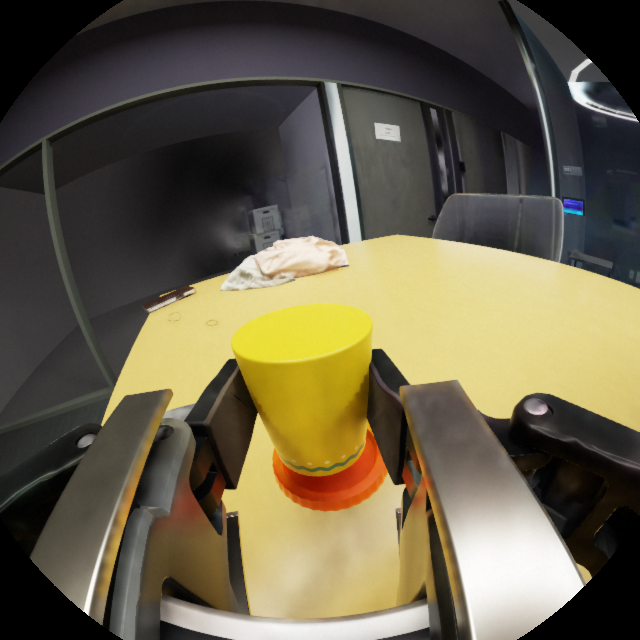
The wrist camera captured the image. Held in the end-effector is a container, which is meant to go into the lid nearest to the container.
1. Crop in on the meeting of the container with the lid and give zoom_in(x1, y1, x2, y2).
zoom_in(200, 320, 460, 580)
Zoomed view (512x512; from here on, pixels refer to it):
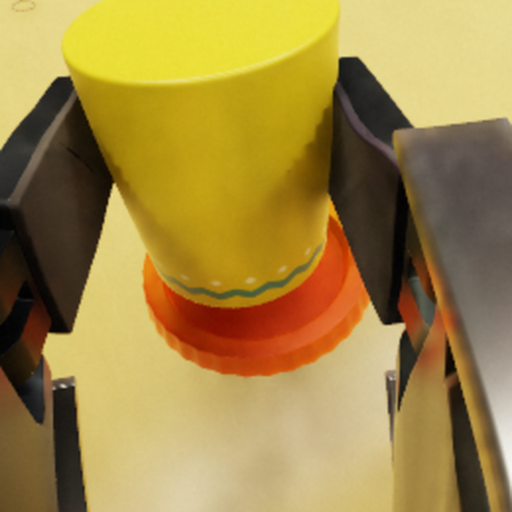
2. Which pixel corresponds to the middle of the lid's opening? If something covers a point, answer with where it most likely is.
[253, 257]
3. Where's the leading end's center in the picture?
[238, 239]
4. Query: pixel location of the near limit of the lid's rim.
[273, 336]
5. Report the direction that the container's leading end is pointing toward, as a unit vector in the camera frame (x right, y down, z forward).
[0.12, 0.93, 0.35]
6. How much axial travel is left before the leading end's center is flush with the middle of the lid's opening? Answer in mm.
8 mm
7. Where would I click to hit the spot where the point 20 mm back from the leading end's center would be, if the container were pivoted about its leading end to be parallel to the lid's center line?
[221, 169]
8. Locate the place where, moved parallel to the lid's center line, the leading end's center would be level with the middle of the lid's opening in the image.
[243, 261]
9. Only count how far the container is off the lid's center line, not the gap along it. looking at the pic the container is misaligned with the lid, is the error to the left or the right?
to the left
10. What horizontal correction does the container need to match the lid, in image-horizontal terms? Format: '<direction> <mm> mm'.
right 2 mm
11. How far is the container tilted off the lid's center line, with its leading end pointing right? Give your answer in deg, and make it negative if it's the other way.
-2
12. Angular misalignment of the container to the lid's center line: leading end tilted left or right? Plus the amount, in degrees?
2° left
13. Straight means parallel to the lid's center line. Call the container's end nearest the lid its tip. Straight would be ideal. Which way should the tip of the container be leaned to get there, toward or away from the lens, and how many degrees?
Away from the lens, 4°
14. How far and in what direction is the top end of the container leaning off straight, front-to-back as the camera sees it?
4° away from the camera
